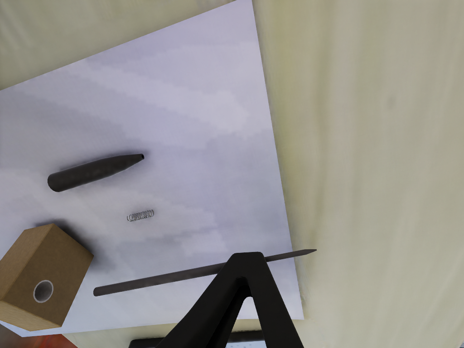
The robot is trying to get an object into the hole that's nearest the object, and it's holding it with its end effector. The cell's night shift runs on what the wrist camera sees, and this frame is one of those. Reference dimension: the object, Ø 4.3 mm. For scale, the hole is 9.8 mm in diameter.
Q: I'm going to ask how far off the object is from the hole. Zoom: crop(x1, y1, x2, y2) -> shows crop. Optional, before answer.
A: crop(0, 168, 180, 348)
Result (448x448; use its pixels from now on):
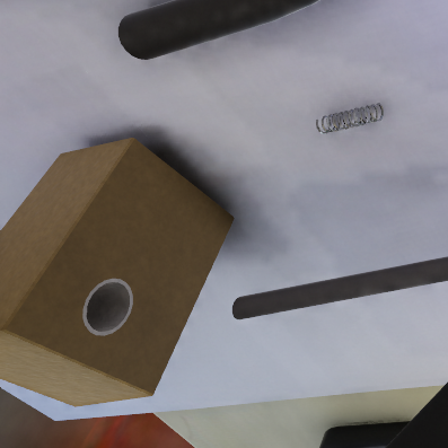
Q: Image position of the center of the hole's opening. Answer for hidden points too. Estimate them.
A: [108, 306]
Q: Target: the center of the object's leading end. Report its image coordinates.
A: [240, 308]
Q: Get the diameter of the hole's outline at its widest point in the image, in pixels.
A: 53 px
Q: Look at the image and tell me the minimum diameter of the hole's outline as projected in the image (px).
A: 39 px
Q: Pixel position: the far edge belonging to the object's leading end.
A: [248, 306]
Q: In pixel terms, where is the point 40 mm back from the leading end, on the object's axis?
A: [418, 274]
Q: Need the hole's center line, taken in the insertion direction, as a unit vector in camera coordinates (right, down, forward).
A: [-0.96, 0.22, 0.16]
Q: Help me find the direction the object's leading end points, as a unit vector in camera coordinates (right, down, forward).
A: [-0.96, 0.24, 0.14]
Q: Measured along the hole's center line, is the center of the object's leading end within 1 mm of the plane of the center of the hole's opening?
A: no
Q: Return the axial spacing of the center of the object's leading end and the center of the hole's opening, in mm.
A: 33.8 mm
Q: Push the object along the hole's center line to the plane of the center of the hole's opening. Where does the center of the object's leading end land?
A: [103, 330]
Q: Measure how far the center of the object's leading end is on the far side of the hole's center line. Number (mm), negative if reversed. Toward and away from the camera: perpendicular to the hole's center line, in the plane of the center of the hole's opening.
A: -0.6
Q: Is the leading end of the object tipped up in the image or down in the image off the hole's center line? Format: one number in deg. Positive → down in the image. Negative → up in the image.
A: +1.2
